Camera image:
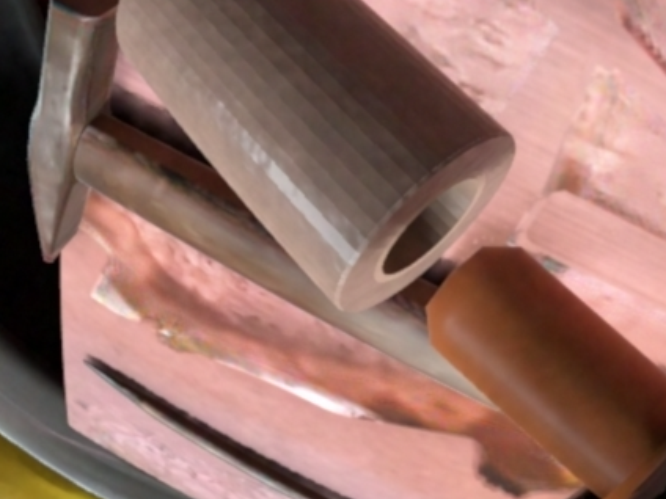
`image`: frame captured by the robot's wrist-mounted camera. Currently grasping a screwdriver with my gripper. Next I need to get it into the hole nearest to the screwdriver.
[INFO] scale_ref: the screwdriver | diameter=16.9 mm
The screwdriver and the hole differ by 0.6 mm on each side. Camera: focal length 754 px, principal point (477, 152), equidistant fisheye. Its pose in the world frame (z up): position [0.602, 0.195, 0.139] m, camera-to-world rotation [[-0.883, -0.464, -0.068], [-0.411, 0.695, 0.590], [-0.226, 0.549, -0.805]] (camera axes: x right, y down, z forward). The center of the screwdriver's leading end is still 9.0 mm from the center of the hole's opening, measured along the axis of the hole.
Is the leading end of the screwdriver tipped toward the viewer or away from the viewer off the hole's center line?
toward
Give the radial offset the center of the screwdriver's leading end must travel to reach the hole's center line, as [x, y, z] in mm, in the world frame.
[-4.5, 7.3, -9.4]
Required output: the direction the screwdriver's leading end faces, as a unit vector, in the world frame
[0.96, -0.13, -0.25]
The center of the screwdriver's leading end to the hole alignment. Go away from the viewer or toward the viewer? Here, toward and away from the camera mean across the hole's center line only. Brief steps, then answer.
Leading end at (450, 273), hole at (431, 227)
Gap along the axis ≈ 9.0 mm
Pushed straight in, it lands at (399, 221)
Its miss has a component of 26.5 px toward the viewer
Scale that way ≈ 2.12 px/mm
Offset = 26.5 / 2.12 = 12.5 mm
Answer: away
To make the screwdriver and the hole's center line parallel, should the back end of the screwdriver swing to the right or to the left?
left
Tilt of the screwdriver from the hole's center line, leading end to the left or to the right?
left
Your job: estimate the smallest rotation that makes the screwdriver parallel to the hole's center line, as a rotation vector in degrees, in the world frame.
[3, 11, 7]
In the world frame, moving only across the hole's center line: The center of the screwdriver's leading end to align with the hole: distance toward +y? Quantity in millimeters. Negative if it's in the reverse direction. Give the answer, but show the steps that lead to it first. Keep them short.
Move to the right ≈ 2.4 mm, along [-0.31, -0.70, -0.64]
Move away from the viewer ≈ 12.5 mm, along [-0.30, 0.71, -0.63]
y: 2.4 × -0.7 + 12.5 × 0.71 = 7.2 mm
Answer: 7.2
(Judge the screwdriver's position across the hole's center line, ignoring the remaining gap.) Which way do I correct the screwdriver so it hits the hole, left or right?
right
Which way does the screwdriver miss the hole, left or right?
left
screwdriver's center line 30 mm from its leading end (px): (631, 433)
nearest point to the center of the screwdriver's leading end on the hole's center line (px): (476, 273)
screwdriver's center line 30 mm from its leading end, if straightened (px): (633, 450)
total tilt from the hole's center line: 13°
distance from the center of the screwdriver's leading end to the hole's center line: 12.7 mm
